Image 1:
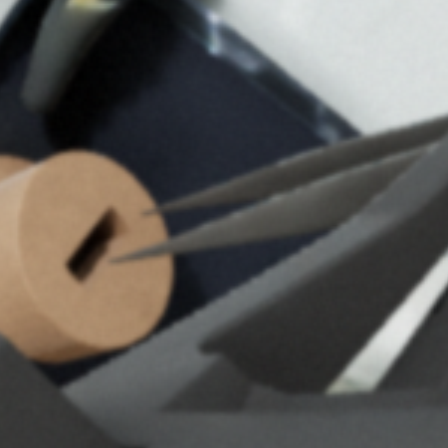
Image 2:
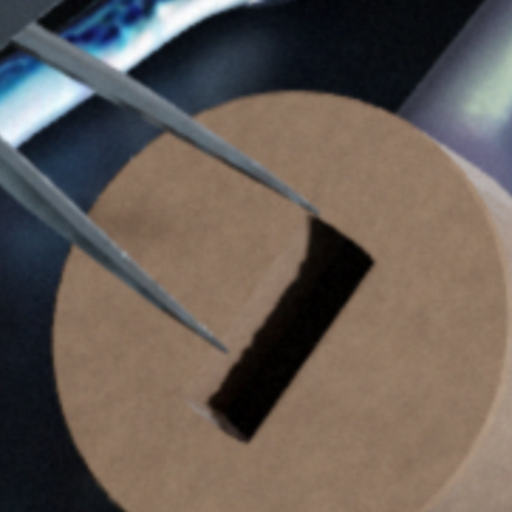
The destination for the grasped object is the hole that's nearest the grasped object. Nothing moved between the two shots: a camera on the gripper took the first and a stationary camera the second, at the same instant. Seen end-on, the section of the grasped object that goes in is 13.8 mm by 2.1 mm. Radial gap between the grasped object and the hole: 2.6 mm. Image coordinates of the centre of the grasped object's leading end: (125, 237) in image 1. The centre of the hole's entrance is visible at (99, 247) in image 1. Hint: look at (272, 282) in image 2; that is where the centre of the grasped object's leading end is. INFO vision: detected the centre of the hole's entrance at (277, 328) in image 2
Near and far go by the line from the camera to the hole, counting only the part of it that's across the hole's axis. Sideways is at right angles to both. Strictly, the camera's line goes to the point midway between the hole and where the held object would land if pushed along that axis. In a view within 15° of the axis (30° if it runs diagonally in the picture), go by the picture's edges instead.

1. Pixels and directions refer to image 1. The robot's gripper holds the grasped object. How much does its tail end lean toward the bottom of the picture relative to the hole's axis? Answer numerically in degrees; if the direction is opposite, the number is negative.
4

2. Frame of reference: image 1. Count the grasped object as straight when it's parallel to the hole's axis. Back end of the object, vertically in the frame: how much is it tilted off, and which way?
4°, down

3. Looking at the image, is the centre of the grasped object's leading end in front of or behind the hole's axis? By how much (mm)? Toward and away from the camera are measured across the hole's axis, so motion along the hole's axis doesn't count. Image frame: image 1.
3.8 mm in front

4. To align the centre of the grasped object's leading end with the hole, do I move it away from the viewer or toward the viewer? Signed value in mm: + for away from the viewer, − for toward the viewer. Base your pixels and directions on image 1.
3.8

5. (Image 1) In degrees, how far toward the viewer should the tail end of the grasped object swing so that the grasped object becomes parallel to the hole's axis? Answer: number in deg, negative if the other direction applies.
-1

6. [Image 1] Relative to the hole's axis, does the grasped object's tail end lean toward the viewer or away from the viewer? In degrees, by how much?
1 degree toward

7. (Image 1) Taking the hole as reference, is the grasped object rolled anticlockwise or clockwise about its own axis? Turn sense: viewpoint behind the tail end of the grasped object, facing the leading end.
Anticlockwise

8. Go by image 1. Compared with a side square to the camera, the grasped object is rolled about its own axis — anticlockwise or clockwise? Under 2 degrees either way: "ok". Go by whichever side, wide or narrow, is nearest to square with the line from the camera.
Anticlockwise
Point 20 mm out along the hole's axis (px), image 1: (168, 222)
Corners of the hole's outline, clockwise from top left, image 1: (111, 204), (132, 231), (87, 293), (64, 265)
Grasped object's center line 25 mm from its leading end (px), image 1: (223, 213)
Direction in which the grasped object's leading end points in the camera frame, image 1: [-0.80, 0.24, 0.56]
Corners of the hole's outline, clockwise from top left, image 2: (310, 210), (377, 258), (245, 447), (178, 398)
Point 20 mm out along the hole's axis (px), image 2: (200, 288)
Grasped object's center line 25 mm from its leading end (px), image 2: (167, 205)
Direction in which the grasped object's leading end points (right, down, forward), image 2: [0.35, 0.25, 0.90]
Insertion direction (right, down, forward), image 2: [0.34, 0.18, 0.92]
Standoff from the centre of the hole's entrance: 12.0 mm
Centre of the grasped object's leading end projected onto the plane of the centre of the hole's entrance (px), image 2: (317, 306)
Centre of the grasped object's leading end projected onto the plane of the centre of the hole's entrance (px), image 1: (85, 252)
